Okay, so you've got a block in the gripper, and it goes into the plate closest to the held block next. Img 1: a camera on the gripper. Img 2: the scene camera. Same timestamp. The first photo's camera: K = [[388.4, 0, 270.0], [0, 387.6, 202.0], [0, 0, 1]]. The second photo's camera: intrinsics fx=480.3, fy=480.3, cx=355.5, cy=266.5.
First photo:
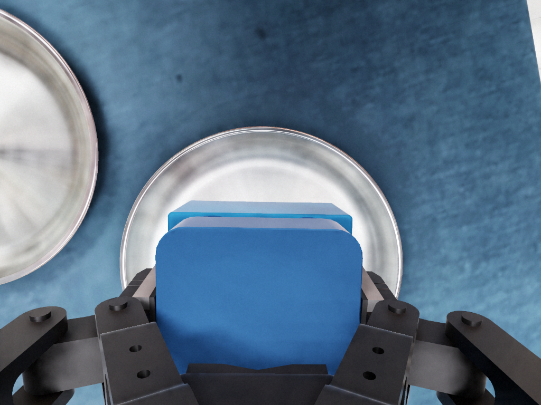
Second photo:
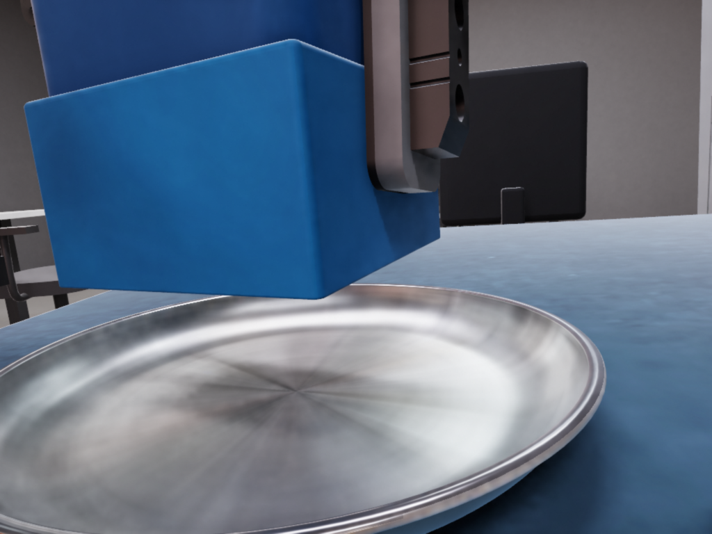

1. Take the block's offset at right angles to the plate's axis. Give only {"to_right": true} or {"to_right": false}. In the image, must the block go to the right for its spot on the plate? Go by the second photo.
{"to_right": true}
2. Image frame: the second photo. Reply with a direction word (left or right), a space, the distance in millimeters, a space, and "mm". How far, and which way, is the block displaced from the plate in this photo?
left 2.6 mm
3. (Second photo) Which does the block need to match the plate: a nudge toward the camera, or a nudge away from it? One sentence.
It needs a nudge away from the camera.
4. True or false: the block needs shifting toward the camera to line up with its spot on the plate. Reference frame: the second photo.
False
